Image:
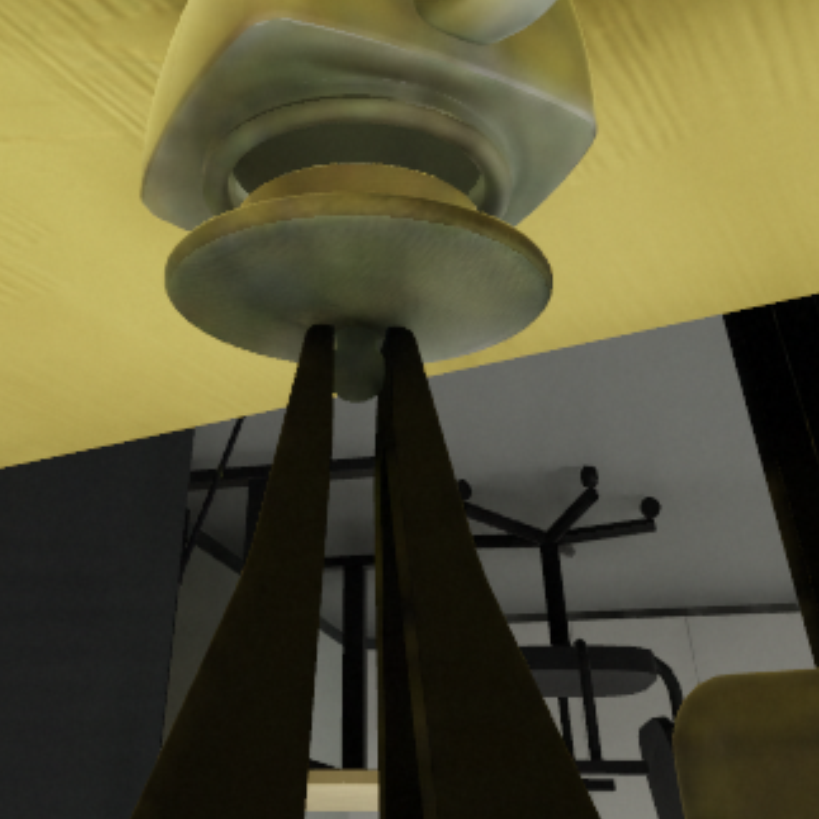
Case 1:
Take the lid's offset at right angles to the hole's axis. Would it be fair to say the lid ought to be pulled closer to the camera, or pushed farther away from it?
pushed

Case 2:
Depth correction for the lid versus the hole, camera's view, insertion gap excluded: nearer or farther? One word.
farther

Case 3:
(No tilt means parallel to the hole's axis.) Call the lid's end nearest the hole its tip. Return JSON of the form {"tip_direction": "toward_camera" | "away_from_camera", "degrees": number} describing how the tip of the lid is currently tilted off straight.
{"tip_direction": "toward_camera", "degrees": 4.3}
